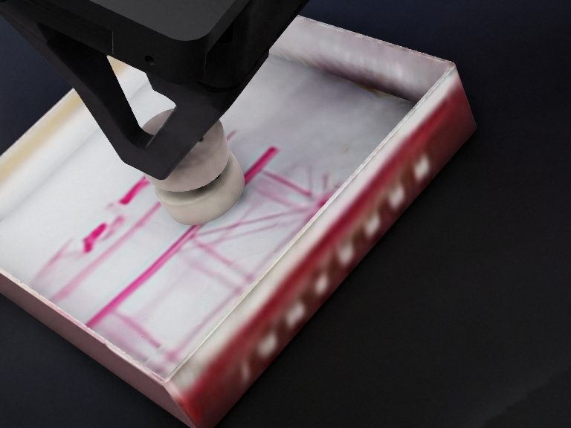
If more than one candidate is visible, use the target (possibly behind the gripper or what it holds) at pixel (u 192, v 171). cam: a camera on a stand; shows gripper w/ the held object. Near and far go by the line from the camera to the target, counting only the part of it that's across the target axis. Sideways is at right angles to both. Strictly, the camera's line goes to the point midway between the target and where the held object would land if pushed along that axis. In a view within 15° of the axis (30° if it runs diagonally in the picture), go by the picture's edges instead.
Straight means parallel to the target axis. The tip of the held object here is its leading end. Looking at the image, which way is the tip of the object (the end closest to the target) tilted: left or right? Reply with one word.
left

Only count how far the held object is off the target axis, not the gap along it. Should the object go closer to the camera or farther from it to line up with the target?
Farther

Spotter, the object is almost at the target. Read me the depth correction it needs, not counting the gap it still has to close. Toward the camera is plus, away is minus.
-1.1 mm

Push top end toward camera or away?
away

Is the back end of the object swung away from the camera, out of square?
No
